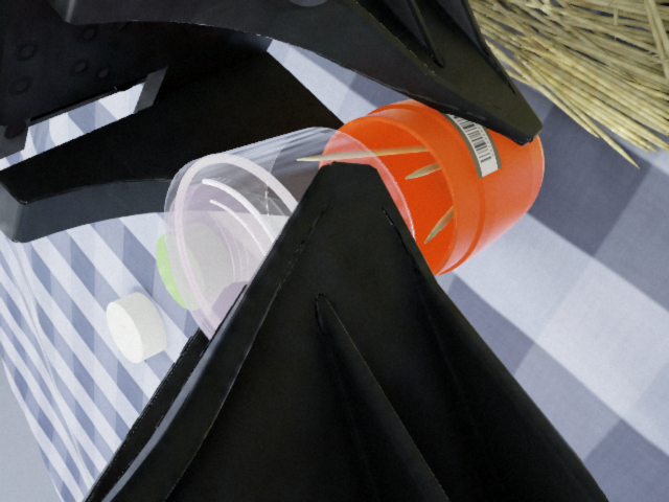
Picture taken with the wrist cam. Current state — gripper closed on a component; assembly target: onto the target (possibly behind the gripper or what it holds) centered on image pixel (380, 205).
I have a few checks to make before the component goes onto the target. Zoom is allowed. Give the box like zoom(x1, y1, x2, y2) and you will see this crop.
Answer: zoom(200, 70, 540, 410)
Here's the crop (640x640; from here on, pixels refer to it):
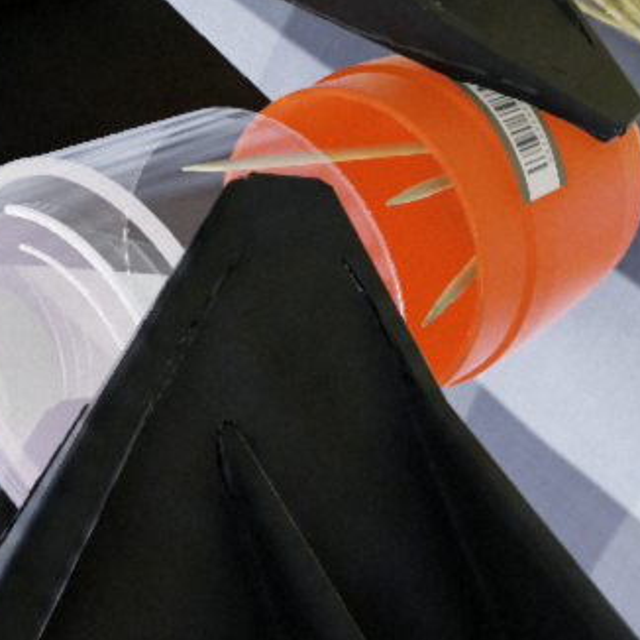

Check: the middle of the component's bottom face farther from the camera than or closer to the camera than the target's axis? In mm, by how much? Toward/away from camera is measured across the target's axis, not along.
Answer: 3 mm farther

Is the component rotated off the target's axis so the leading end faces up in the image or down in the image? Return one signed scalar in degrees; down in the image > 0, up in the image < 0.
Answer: -1
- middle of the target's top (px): (339, 254)
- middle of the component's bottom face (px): (252, 295)
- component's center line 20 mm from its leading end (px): (136, 351)
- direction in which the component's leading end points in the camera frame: [0.67, -0.35, 0.66]
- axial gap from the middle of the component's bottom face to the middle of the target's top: 15 mm
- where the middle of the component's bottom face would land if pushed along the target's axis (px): (325, 263)
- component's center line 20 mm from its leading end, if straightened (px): (135, 347)
